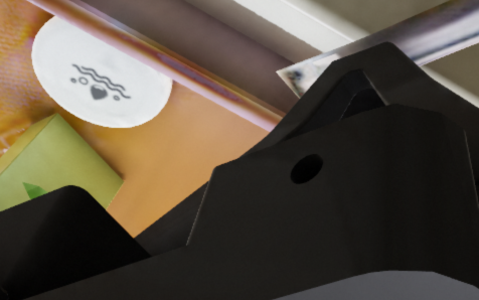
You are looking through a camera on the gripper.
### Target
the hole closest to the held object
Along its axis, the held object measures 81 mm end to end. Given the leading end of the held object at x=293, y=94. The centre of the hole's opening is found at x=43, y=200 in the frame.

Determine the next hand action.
Shift the held object 0.8 mm down in the image and 5.4 mm closer to the camera. Then guide it straight in.
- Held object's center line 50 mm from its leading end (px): x=469, y=20
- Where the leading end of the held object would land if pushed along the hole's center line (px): x=57, y=191
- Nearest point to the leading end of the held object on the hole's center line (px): x=284, y=101
